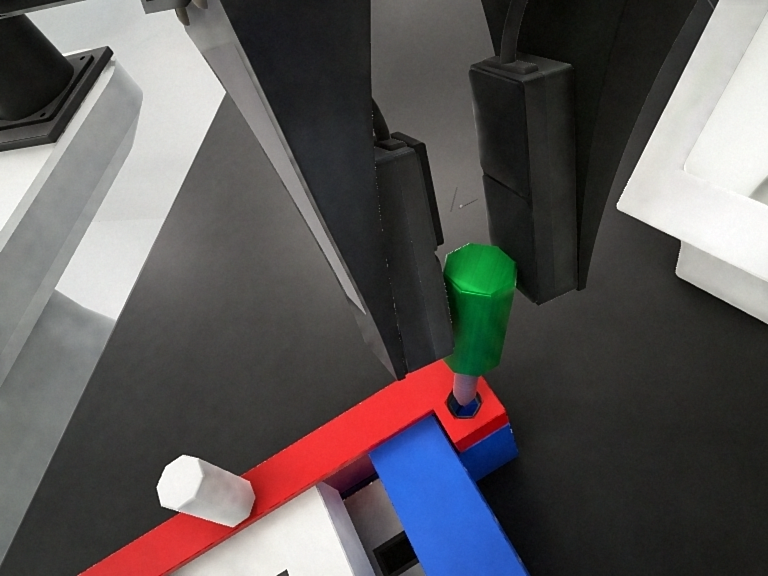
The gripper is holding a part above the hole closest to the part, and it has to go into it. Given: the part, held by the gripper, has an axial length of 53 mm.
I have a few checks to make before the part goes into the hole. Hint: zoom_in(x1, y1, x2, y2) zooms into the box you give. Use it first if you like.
zoom_in(390, 310, 510, 430)
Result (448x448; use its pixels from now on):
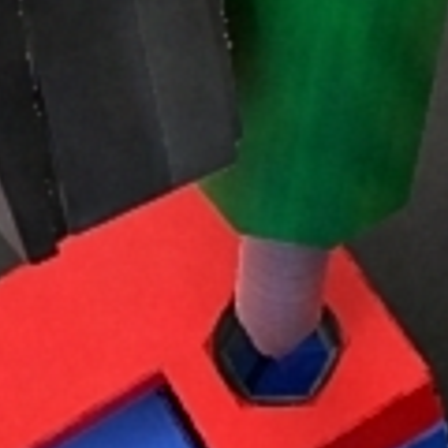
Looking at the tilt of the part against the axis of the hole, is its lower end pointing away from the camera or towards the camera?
towards
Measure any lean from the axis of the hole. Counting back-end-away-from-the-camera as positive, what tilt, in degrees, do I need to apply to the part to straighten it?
-3 degrees
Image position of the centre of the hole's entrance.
(275, 343)
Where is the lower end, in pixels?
(274, 340)
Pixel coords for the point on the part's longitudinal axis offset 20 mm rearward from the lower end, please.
(293, 189)
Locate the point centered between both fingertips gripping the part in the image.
(318, 13)
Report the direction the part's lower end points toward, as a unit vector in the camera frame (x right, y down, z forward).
[0.05, 0.65, 0.76]
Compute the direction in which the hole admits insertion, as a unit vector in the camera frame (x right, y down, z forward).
[0.29, 0.52, 0.80]
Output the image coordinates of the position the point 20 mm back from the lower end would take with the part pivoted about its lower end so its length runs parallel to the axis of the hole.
(222, 231)
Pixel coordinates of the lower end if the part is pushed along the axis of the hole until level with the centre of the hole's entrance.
(275, 341)
